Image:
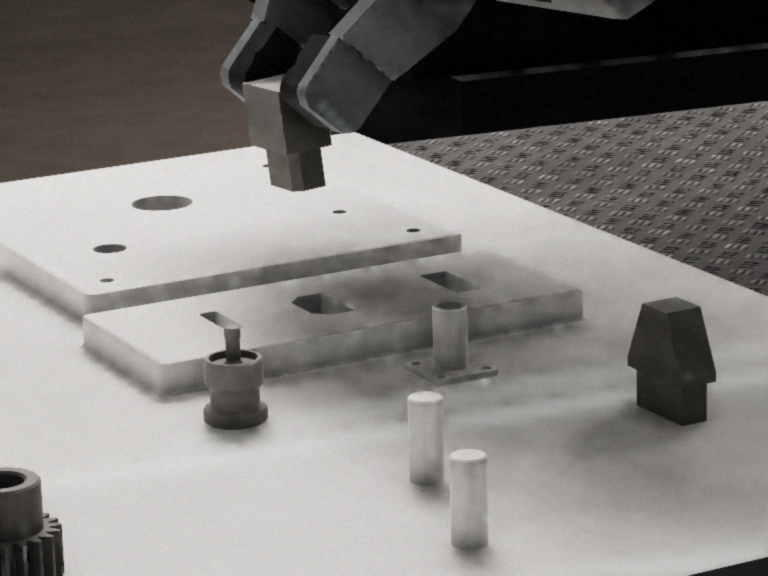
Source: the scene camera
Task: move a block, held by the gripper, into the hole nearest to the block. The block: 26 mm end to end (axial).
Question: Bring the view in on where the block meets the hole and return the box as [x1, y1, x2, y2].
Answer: [110, 30, 480, 400]
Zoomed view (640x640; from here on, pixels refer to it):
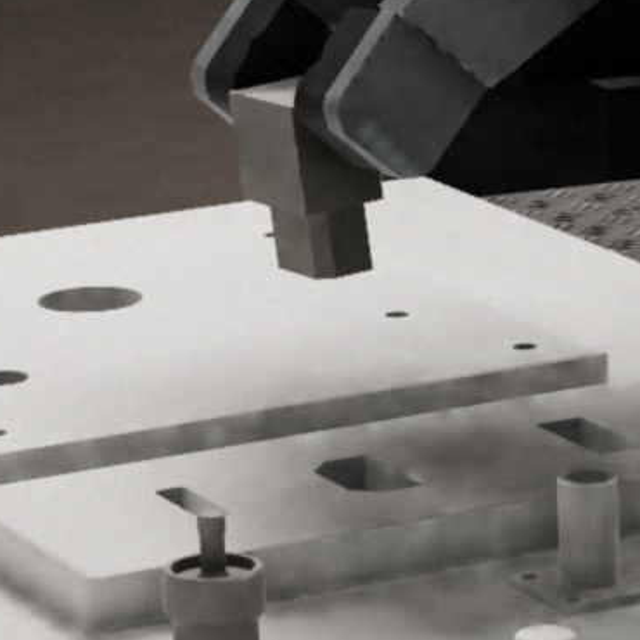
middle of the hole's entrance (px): [362, 474]
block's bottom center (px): [322, 267]
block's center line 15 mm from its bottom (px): [308, 165]
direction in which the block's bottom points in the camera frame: [0.13, 0.96, 0.25]
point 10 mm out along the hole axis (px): [360, 407]
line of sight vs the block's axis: 78°
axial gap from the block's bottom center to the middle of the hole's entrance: 31 mm
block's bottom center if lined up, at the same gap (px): [355, 266]
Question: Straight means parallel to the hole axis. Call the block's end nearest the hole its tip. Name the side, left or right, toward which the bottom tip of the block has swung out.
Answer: right
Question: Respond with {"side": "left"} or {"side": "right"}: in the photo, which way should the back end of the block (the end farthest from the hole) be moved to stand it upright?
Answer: {"side": "right"}
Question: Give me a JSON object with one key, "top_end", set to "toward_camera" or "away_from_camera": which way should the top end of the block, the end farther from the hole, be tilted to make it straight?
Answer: {"top_end": "toward_camera"}
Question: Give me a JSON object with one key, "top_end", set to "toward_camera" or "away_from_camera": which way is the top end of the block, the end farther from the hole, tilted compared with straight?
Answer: {"top_end": "away_from_camera"}
